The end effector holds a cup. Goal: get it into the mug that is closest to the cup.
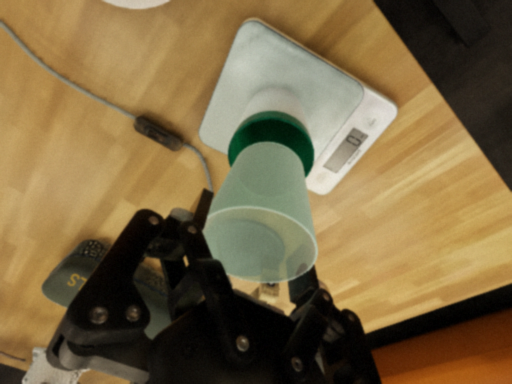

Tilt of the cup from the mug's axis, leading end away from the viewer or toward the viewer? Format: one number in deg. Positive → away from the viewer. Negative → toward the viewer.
-4

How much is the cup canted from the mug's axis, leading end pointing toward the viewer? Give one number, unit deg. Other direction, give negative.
4

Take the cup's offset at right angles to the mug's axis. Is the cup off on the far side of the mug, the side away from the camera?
Yes

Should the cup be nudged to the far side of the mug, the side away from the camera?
No

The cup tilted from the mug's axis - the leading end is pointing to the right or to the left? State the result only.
right

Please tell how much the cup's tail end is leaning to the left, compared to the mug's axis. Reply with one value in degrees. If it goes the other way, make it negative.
3

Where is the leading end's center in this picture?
(268, 171)

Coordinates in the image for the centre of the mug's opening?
(270, 158)

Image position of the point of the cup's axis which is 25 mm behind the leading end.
(265, 190)

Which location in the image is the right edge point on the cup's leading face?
(303, 175)

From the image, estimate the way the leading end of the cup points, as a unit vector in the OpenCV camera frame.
[0.14, -0.66, 0.74]

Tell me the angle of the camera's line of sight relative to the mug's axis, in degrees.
30

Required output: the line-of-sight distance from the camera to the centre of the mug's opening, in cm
23.3 cm

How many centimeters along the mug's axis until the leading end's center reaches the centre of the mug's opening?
0.93 cm

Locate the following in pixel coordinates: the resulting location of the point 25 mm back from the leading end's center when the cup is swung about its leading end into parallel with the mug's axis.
(267, 188)

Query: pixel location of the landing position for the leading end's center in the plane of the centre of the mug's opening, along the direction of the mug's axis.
(269, 165)
